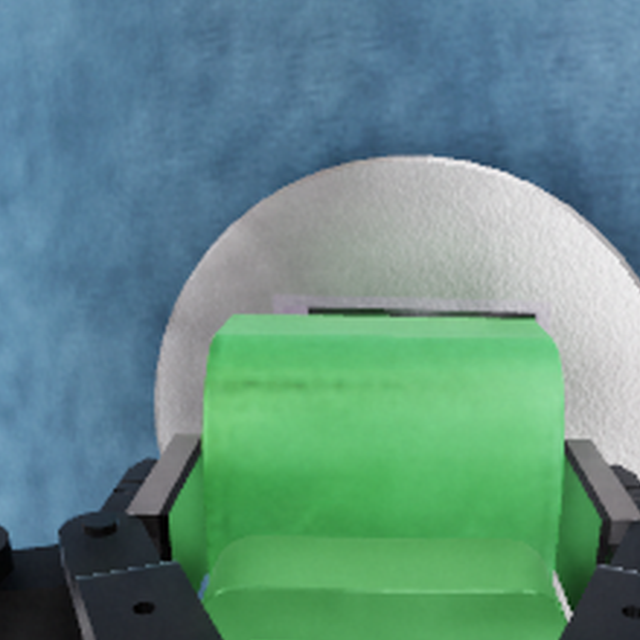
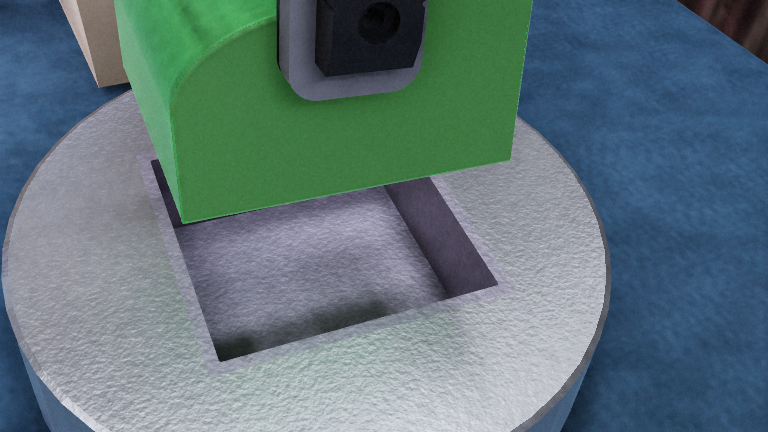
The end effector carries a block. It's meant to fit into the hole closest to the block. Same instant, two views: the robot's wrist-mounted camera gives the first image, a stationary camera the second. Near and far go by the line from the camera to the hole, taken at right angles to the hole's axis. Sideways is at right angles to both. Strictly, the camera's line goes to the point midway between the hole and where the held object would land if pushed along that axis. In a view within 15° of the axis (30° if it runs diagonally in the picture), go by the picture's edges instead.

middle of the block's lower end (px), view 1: (380, 460)
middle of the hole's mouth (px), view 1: (407, 434)
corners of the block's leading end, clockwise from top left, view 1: (232, 313), (534, 318), (515, 588), (241, 584)
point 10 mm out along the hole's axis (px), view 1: (402, 445)
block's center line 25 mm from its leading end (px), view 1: (381, 506)
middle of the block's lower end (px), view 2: (303, 111)
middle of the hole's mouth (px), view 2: (316, 219)
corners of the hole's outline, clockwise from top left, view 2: (149, 160), (388, 113), (499, 284), (219, 362)
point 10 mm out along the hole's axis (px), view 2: (317, 188)
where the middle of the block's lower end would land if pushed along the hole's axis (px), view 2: (300, 227)
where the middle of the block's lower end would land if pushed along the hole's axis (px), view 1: (402, 417)
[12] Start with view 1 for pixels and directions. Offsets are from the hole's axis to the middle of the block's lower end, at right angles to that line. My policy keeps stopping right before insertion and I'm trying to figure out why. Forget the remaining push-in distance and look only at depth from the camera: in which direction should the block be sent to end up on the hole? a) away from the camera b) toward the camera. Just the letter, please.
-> a
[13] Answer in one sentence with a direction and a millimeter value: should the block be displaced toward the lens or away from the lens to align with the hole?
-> It should be displaced 3.4 mm away from the lens.
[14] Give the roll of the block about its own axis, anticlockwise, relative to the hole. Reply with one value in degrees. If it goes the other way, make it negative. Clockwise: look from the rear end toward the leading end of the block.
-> -1
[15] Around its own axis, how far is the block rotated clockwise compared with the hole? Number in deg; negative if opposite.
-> 1
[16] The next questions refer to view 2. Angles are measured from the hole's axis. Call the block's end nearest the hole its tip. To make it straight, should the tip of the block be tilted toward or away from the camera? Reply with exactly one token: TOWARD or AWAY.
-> AWAY
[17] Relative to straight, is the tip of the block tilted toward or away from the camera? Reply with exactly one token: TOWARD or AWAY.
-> TOWARD
